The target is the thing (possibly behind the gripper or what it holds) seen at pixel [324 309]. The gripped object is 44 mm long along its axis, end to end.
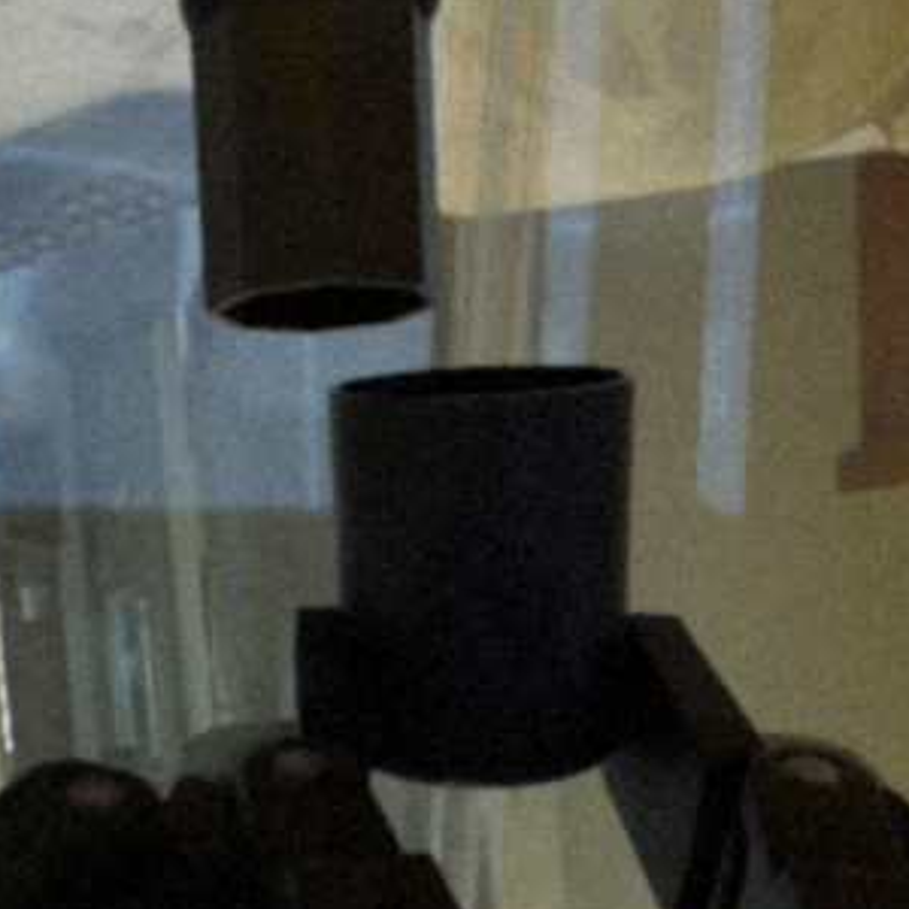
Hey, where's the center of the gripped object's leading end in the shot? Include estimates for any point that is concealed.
[478, 380]
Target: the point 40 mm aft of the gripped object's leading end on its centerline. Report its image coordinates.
[481, 713]
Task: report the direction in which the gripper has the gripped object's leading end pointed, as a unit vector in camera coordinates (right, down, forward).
[-0.06, -0.95, -0.32]
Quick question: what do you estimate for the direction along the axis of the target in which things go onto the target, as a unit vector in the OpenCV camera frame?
[-0.05, -1.00, -0.07]
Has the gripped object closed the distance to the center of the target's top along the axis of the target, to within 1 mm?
No
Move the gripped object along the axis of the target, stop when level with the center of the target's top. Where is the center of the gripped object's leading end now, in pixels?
[474, 277]
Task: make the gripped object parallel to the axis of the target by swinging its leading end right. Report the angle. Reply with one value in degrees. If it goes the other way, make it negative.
-1
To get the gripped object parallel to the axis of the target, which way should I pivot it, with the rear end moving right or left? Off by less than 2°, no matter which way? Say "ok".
ok
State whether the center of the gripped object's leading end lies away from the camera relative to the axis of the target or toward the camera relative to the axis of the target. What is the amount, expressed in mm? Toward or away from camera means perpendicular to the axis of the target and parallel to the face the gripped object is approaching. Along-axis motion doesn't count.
Toward, 11 mm
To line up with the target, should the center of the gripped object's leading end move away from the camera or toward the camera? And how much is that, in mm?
Away, 11 mm
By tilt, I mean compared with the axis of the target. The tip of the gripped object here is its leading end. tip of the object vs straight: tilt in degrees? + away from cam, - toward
-14°
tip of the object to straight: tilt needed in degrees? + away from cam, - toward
+14°
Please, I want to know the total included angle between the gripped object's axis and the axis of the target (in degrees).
14°
